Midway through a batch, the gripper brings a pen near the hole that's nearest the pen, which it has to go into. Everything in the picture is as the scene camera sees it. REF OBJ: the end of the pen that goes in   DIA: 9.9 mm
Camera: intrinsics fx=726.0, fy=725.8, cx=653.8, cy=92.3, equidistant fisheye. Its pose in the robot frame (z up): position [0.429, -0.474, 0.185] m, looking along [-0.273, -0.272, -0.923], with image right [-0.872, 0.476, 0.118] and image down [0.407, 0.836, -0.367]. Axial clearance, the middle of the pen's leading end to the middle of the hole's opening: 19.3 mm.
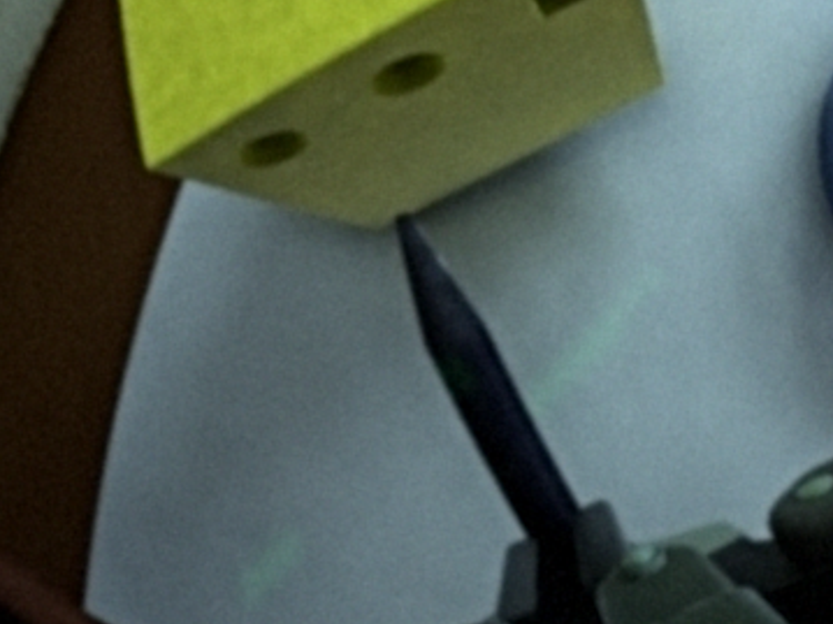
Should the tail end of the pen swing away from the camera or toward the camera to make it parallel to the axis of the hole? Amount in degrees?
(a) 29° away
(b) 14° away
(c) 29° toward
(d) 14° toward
d
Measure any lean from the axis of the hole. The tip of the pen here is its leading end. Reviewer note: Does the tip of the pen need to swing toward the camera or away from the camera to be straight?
The tip needs to swing 14° away from the camera.
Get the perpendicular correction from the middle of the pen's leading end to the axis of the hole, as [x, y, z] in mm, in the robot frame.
[-8.8, 0.3, 1.8]
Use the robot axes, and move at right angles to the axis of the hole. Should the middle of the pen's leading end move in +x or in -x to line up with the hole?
-x
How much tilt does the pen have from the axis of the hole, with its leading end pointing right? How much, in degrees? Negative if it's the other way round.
-1
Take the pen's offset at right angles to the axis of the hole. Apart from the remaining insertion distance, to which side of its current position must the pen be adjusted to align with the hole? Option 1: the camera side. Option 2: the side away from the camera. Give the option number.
1
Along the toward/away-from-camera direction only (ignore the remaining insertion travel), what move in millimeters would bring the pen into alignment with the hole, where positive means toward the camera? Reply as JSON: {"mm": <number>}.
{"mm": 3}
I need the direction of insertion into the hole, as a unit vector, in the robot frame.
[-0.04, -1.00, 0.00]
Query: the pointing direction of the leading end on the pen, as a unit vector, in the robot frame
[-0.03, -0.97, 0.24]
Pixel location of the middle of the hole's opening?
[408, 75]
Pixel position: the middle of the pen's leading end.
[400, 214]
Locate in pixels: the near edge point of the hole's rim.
[403, 56]
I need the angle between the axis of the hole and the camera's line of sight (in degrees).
64°
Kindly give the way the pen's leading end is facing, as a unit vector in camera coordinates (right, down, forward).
[-0.40, -0.91, 0.05]
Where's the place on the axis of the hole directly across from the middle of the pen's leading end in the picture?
[452, 188]
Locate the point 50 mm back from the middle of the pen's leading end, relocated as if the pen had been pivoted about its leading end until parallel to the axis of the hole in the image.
[545, 532]
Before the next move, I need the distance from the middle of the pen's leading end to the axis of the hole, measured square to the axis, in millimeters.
9 mm
